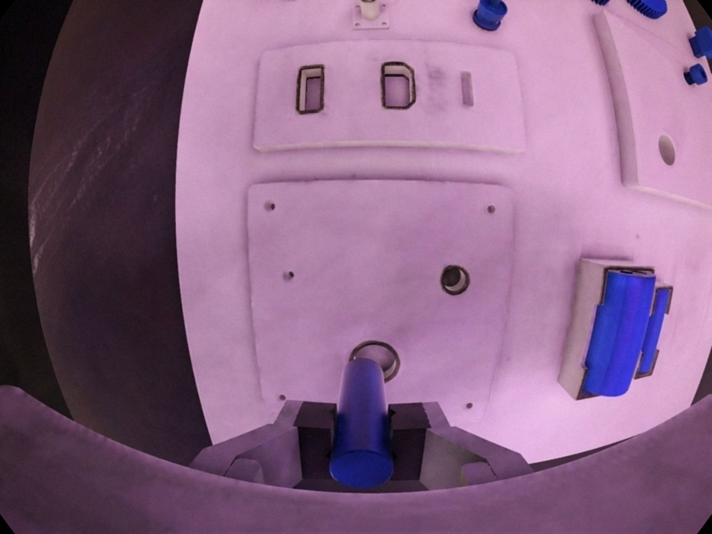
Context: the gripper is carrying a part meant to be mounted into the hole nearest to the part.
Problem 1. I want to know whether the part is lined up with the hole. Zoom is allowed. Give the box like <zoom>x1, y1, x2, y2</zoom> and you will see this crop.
<zoom>210, 290, 450, 530</zoom>
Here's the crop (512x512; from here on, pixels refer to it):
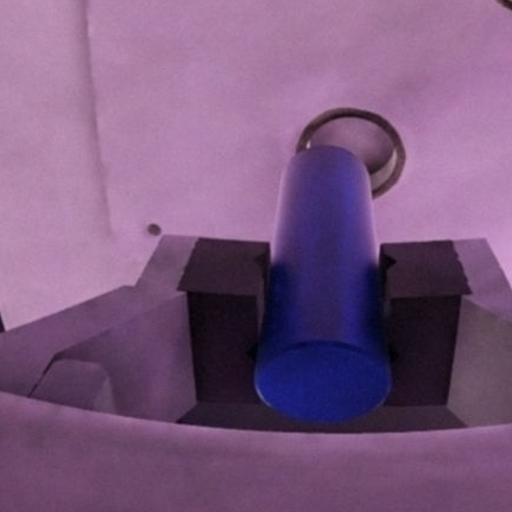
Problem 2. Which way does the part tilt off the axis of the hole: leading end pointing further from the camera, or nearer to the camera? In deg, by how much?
0.8° nearer
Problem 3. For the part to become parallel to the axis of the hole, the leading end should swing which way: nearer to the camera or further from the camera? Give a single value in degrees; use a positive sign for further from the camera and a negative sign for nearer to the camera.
0.8
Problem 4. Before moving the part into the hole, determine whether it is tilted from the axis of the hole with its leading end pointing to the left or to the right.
left
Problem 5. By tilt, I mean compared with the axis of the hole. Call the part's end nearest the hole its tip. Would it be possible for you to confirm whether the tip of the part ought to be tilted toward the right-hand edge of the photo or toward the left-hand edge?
It ought to be tilted toward the right-hand edge.
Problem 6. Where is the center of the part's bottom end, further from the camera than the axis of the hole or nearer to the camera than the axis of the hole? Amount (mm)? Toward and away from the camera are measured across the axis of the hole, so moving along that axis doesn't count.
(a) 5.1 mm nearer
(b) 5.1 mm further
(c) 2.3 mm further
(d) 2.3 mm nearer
d
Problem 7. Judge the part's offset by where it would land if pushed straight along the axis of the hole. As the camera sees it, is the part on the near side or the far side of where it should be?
the near side
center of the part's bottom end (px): [325, 182]
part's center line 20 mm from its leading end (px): [324, 246]
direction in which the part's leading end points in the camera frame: [0.03, -0.18, 0.98]
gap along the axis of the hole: 15.0 mm
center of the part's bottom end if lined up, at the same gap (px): [346, 195]
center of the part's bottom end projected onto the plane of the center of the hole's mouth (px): [331, 145]
